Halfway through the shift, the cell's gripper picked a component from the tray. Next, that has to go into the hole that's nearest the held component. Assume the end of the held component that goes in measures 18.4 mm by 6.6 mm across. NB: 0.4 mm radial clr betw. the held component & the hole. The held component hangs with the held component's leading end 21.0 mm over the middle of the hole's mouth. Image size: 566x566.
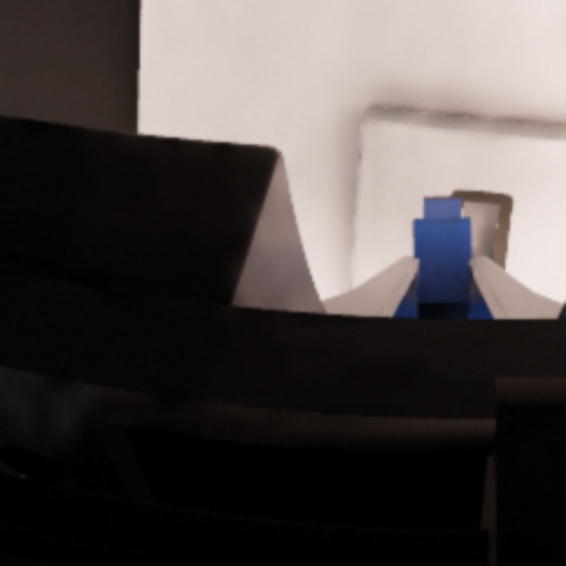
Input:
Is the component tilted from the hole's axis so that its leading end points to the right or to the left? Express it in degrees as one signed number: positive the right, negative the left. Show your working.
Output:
Leading end at (443, 238)
20 mm back along its center line: (443, 303)
If it were straight, that would be at (432, 294)
The difference has a component of 12.9 px to the right
At about 6.3 px/mm, that's 12.9 / 6.3 = 2.0 mm
Its tail end leans asin(2.0 / 20) = 6° that way, so its leading end points to the left
=> -6

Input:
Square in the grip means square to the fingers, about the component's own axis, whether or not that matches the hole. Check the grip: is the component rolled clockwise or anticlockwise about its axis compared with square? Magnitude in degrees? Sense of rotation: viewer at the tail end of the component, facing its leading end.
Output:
3° anticlockwise

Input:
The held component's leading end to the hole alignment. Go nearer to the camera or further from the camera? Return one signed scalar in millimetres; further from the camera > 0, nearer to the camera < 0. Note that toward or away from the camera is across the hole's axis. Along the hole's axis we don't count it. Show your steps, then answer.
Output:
Leading end at (443, 238), hole at (476, 244)
Gap along the axis ≈ 21.0 mm
Pushed straight in, it lands at (453, 190)
Its miss has a component of 49.2 px nearer to the camera
Scale that way ≈ 4.3 px/mm
Offset = 49.2 / 4.3 = 11.4 mm
=> 11.4

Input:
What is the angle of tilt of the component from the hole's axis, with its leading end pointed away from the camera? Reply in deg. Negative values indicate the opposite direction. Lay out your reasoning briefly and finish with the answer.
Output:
Leading end at (443, 238)
20 mm back along its center line: (443, 303)
If it were straight, that would be at (432, 294)
The difference has a component of 7.6 px further from the camera
At about 5.04 px/mm, that's 7.6 / 5.04 = 1.5 mm
Its tail end leans asin(1.5 / 20) = 4° that way, so its leading end points nearer to the camera
=> -4

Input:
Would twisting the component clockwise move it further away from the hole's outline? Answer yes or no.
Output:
No

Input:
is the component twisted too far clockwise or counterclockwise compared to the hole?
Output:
counterclockwise

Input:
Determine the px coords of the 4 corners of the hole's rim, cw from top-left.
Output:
(462, 200), (500, 204), (490, 285), (454, 281)

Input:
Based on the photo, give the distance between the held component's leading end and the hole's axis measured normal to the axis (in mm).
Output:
13.1

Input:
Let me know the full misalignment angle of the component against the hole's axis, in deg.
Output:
7
